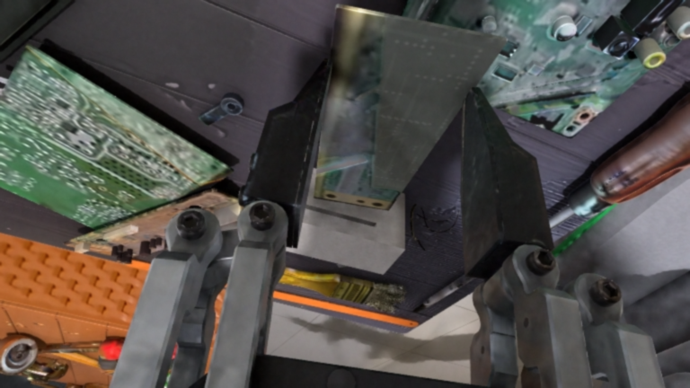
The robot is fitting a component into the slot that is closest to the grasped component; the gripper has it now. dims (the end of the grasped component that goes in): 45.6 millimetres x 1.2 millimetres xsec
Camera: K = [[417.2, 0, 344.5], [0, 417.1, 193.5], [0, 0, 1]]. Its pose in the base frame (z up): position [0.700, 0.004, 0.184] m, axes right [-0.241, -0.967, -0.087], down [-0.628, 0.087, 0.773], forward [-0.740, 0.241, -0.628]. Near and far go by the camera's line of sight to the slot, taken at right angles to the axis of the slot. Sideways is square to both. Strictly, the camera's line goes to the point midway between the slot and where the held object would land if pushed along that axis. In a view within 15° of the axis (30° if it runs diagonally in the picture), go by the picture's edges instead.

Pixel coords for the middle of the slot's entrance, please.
(340, 215)
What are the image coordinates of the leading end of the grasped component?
(351, 203)
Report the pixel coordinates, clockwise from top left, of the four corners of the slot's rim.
(304, 203), (376, 223), (376, 227), (303, 208)
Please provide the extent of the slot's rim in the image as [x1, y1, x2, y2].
[303, 203, 376, 227]
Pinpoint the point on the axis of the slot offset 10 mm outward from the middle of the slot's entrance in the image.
(345, 206)
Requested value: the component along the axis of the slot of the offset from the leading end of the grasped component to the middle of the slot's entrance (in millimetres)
14.4
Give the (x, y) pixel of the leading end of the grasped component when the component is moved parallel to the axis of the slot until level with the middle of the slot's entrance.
(343, 216)
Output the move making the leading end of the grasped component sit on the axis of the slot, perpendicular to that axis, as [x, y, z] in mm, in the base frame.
[1.1, 1.7, -0.1]
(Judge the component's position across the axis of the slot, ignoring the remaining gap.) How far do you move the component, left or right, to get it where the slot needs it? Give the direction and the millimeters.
1.9 mm left
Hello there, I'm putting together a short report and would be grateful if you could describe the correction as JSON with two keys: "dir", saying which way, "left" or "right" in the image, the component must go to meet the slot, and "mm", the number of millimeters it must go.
{"dir": "left", "mm": 1.9}
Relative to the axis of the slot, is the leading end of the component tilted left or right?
right
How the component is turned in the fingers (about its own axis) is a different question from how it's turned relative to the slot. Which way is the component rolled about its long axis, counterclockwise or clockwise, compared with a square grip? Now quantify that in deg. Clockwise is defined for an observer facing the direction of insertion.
1 degree counterclockwise
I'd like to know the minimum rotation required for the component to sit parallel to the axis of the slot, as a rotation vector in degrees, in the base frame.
[10, 16, -10]
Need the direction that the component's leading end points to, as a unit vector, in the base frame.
[-0.88, 0.36, -0.32]
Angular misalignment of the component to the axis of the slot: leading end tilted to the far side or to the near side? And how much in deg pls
21 degrees to the far side
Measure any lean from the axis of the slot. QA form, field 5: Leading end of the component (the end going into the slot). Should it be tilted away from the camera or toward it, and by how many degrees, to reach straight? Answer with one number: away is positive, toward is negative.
-21°
